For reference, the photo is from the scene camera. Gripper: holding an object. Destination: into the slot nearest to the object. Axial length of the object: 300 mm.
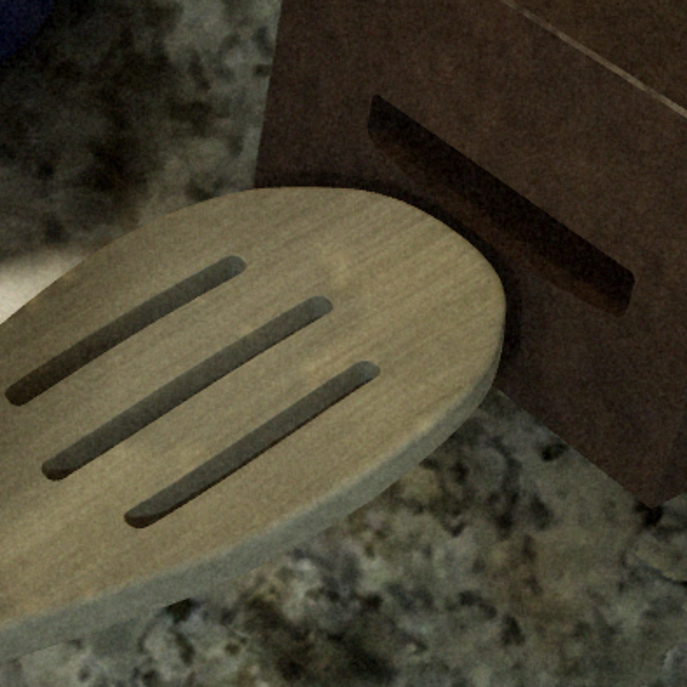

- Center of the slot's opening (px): (491, 209)
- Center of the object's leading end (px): (453, 241)
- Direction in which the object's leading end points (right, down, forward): [0.71, -0.46, 0.53]
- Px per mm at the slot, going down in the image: 6.8
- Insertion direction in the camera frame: [0.70, -0.28, 0.66]
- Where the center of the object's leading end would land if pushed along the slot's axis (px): (479, 232)
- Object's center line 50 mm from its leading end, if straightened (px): (179, 333)
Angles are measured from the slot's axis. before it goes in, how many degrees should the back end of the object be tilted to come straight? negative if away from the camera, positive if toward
+8°
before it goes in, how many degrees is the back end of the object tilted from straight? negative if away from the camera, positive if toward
-8°
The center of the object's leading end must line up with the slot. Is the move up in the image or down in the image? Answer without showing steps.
Up
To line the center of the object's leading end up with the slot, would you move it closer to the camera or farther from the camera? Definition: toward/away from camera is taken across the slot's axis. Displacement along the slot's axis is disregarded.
Closer
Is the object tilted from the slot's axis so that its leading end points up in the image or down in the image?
Up
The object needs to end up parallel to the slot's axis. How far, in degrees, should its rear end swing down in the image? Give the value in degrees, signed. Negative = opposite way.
-10
